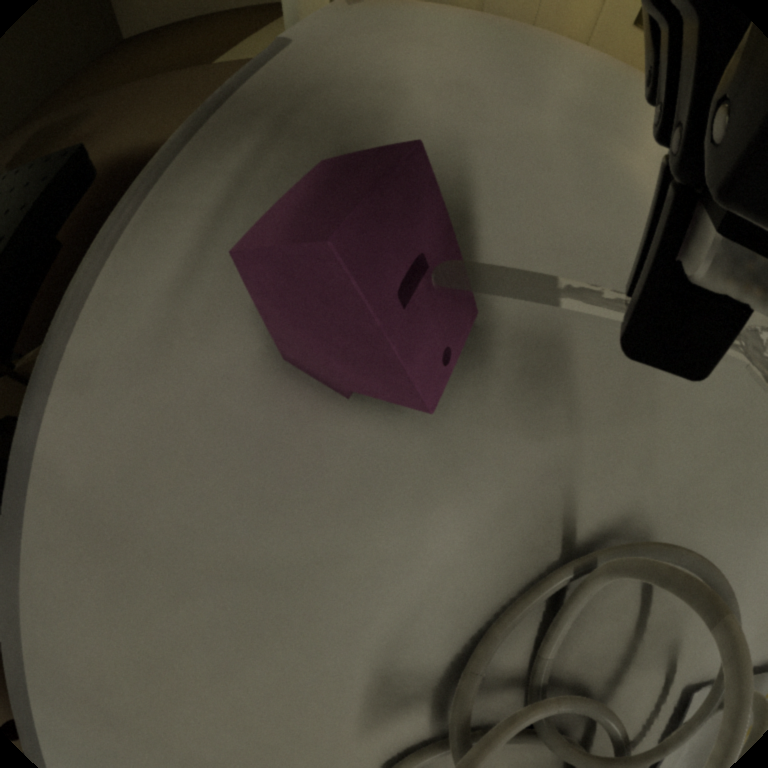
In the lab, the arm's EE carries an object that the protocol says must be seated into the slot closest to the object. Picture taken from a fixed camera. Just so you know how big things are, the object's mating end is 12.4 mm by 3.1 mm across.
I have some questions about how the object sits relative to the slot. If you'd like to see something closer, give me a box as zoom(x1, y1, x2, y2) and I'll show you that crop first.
zoom(400, 130, 710, 440)
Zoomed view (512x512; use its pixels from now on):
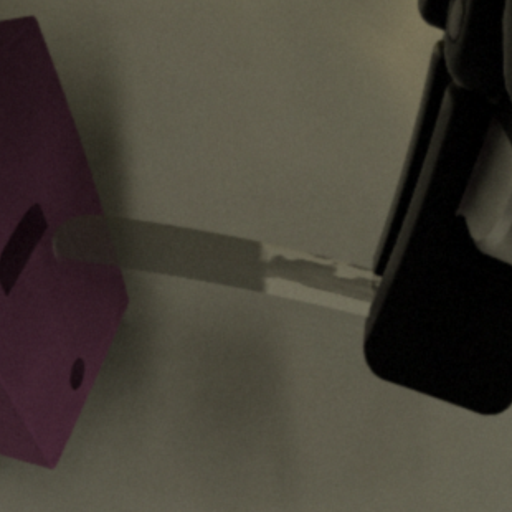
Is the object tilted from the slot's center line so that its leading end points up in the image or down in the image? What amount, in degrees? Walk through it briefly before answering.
Leading end at (56, 234)
30 mm back along its center line: (252, 273)
If it were straight, that would be at (253, 253)
The difference has a component of 19.6 px down in the image
At about 7.33 px/mm, that's 19.6 / 7.33 = 2.7 mm
Its back end leans asin(2.7 / 30) = 5° that way, so its leading end points up in the image
Answer: Up, 5°
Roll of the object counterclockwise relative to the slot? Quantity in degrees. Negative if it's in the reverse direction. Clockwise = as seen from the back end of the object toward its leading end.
-9
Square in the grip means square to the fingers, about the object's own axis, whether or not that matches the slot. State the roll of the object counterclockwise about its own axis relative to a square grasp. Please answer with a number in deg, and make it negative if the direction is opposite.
-2
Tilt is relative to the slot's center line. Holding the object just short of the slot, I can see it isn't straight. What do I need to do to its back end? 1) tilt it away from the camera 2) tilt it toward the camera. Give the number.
2
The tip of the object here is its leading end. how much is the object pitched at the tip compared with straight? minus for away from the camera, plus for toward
+4°
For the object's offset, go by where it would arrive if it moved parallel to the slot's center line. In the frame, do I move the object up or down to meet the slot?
down
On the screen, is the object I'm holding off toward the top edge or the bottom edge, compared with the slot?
top
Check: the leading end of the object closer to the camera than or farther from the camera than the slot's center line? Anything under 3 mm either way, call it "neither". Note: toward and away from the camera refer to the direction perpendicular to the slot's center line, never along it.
Farther
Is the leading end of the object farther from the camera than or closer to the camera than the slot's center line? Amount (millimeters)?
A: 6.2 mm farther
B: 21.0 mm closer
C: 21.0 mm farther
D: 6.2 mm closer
A
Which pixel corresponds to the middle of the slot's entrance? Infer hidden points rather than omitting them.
(22, 244)
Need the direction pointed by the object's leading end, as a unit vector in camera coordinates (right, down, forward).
[-0.84, -0.28, 0.46]
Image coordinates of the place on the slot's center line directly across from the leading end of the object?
(36, 245)
